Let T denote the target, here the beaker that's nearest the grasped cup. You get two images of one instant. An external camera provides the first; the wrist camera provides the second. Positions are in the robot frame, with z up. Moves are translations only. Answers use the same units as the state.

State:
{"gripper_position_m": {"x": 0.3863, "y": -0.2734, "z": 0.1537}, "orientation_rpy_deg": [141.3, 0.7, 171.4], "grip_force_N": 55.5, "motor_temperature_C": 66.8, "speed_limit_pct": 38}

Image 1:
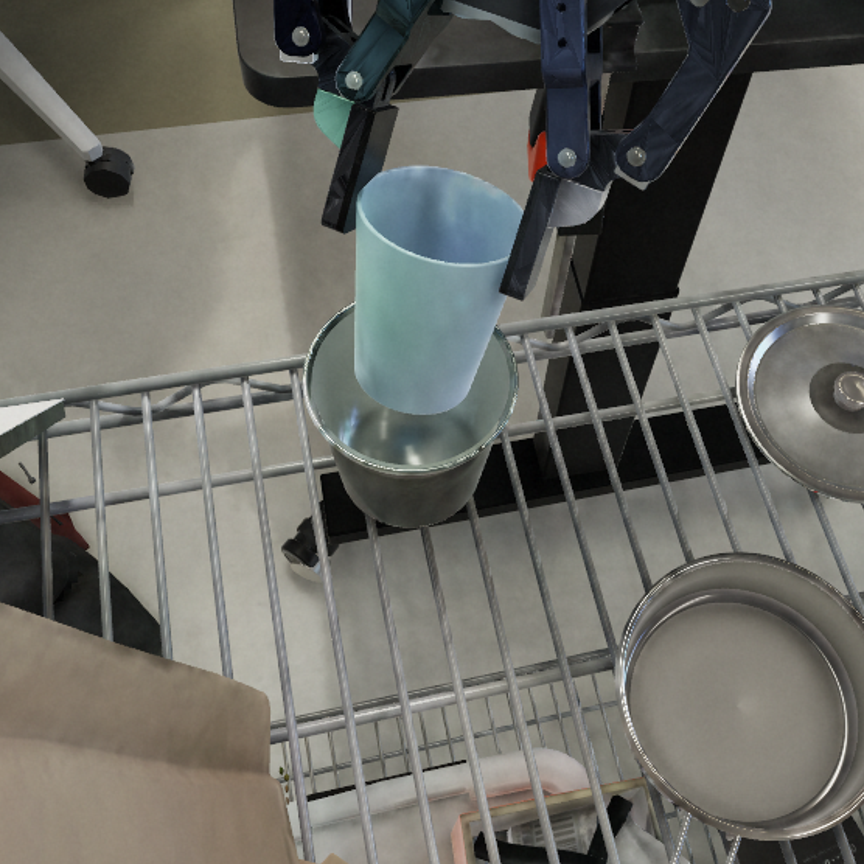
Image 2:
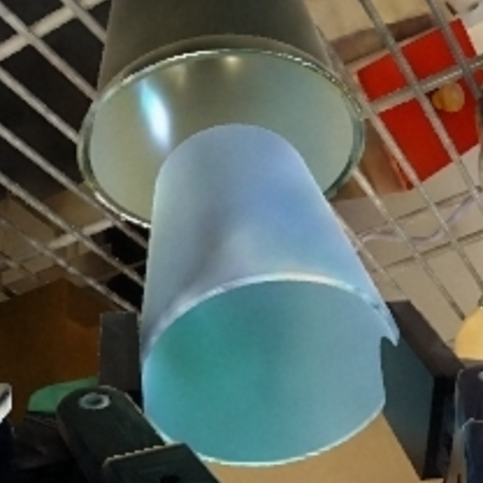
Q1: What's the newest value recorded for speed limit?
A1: 38%

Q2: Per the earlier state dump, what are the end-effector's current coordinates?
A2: {"x": 0.3863, "y": -0.2734, "z": 0.1537}

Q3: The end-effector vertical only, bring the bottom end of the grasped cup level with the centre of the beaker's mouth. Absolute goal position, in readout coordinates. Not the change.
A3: {"x": 0.3863, "y": -0.2734, "z": 0.1461}
